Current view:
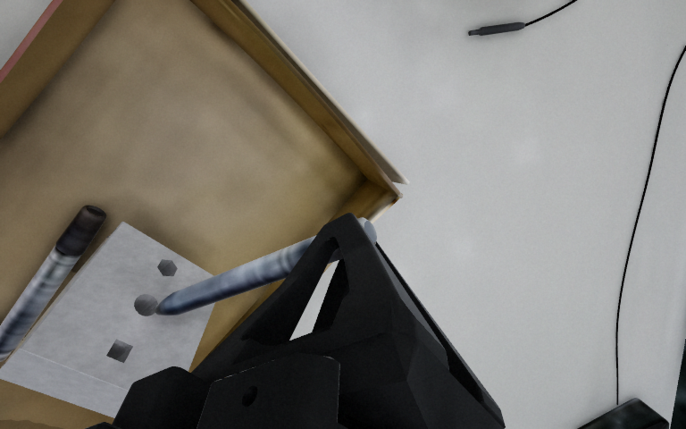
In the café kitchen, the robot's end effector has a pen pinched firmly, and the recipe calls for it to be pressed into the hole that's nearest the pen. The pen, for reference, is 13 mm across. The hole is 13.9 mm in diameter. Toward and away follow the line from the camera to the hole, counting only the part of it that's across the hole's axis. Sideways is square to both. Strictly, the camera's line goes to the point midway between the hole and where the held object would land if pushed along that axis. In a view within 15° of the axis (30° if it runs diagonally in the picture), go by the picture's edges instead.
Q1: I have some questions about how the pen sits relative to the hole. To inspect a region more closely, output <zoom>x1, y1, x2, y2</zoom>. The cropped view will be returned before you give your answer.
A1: <zoom>120, 270, 220, 370</zoom>
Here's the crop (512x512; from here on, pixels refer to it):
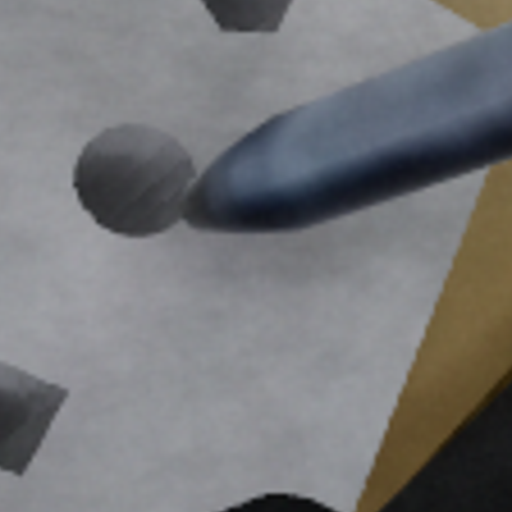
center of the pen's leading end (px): (206, 203)
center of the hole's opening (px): (136, 179)
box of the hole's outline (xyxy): [73, 123, 196, 237]
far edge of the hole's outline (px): (181, 144)
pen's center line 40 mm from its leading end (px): (418, 125)
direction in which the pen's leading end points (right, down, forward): [-0.81, 0.34, 0.48]
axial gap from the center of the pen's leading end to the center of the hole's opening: 9.0 mm
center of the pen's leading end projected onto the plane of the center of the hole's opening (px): (170, 232)
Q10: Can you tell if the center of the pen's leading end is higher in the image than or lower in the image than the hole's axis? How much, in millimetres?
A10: lower, 7.3 mm
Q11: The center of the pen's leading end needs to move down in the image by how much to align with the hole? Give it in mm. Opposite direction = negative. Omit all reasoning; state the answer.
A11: -7.3
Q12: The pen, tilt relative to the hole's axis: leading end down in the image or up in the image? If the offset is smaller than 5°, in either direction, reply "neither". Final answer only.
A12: up
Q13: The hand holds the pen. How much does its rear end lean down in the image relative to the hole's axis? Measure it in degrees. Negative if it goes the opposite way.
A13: +10
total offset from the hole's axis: 7.4 mm
